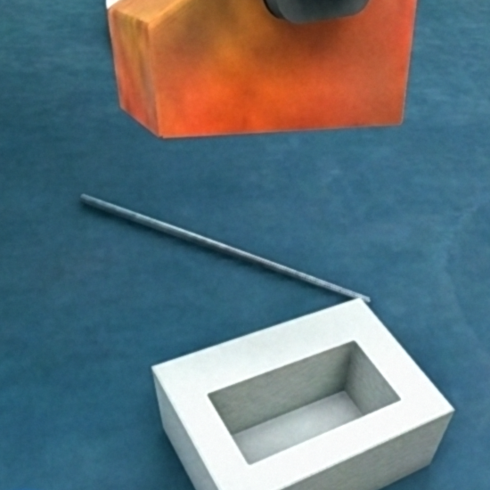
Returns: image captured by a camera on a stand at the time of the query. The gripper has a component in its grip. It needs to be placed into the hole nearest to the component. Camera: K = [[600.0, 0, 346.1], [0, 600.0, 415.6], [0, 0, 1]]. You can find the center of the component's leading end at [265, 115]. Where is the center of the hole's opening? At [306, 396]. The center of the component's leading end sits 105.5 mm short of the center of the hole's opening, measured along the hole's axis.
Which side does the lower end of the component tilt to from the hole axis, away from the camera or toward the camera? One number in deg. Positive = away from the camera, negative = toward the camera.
-16

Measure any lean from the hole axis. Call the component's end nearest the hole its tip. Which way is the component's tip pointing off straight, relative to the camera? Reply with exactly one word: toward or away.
toward

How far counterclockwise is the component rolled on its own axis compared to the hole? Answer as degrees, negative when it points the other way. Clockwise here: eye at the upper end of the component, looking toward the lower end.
-2

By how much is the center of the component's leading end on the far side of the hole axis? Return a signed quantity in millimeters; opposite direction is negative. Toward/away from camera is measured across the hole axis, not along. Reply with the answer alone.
+4

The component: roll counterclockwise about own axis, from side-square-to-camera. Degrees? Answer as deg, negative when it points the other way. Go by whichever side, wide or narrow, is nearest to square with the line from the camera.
+25

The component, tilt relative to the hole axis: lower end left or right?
Right

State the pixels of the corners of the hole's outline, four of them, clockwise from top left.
[206, 393], [354, 339], [402, 399], [248, 465]

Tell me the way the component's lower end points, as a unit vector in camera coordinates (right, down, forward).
[-0.07, 0.79, 0.61]

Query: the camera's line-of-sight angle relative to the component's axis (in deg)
79°

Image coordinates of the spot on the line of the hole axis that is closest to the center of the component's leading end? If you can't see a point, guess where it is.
[340, 132]

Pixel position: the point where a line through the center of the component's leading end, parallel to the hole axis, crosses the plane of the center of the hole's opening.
[258, 385]
